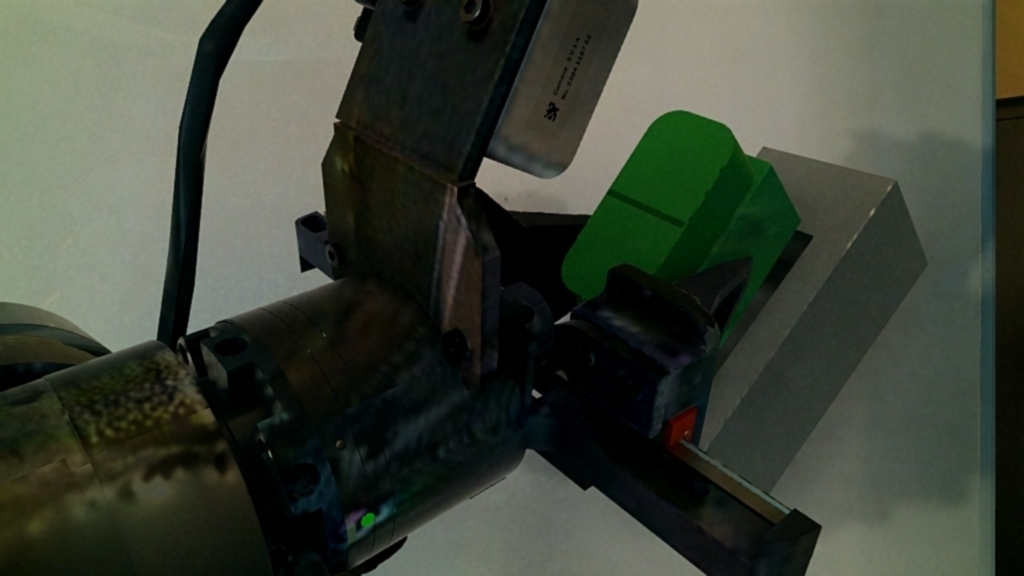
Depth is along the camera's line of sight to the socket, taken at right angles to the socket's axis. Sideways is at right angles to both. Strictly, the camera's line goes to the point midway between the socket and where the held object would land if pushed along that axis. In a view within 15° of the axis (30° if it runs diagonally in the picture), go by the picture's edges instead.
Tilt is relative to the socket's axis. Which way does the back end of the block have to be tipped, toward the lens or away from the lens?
Away from the lens

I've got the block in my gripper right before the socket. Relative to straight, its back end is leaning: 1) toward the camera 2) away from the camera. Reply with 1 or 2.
1
